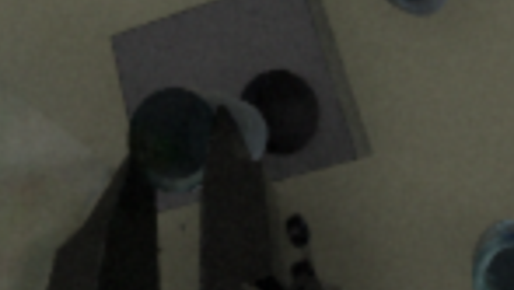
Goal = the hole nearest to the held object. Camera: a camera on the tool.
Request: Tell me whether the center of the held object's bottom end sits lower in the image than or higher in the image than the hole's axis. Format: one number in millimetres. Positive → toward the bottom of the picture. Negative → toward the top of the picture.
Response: 6.2
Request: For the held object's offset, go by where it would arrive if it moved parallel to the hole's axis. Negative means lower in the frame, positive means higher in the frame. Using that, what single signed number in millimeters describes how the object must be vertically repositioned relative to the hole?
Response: +6.2 mm
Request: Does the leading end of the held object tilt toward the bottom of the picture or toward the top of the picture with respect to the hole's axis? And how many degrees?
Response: 1.0 deg up
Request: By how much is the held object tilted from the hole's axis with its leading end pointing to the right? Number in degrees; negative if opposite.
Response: 0.0
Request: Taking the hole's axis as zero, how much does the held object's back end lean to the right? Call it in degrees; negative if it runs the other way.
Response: 0.0
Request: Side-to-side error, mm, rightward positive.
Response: -12.3 mm
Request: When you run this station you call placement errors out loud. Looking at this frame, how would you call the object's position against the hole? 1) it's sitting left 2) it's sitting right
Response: 1
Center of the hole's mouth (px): [278, 111]
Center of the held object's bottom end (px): [236, 133]
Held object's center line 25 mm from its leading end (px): [210, 136]
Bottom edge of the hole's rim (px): [279, 155]
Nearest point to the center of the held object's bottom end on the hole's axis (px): [276, 111]
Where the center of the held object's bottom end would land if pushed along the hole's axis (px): [238, 133]
